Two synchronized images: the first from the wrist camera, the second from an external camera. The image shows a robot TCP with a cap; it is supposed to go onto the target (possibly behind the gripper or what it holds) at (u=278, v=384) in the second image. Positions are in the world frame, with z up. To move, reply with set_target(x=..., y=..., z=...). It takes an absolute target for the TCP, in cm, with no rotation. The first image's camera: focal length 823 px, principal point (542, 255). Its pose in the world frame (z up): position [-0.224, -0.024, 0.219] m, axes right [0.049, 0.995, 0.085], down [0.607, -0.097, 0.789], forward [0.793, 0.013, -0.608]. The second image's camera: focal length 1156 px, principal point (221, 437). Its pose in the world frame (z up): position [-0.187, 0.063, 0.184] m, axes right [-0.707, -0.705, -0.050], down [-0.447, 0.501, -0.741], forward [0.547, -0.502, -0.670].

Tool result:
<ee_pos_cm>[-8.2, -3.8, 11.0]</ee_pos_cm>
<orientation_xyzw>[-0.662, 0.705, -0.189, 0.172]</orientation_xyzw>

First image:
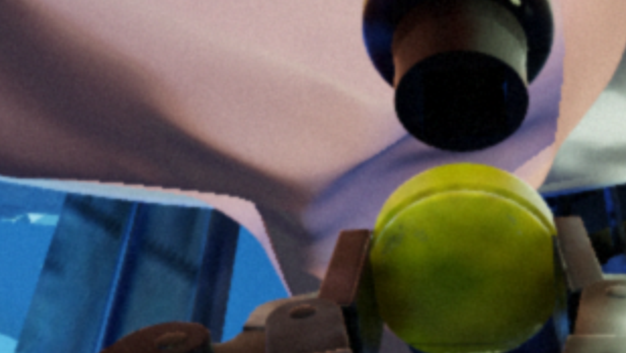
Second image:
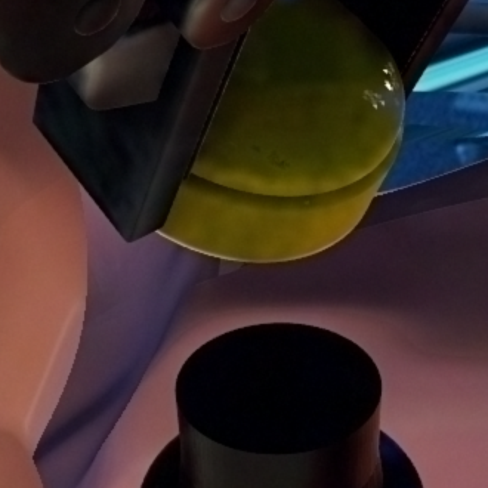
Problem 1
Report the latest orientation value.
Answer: [-0.662, 0.705, -0.189, 0.172]
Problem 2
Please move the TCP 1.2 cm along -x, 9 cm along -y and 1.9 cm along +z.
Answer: set_target(x=-9.4, y=-12.8, z=12.9)
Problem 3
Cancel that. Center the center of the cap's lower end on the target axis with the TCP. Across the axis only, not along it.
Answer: set_target(x=-9.0, y=-3.7, z=11.0)
